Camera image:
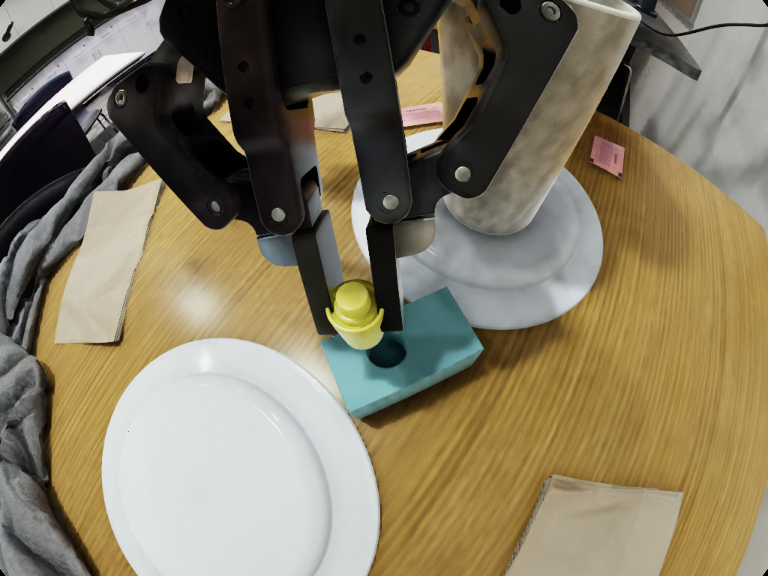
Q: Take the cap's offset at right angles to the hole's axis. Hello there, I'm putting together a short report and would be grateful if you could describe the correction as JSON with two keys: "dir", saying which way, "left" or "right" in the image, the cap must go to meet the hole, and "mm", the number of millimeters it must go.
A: {"dir": "right", "mm": 7.4}
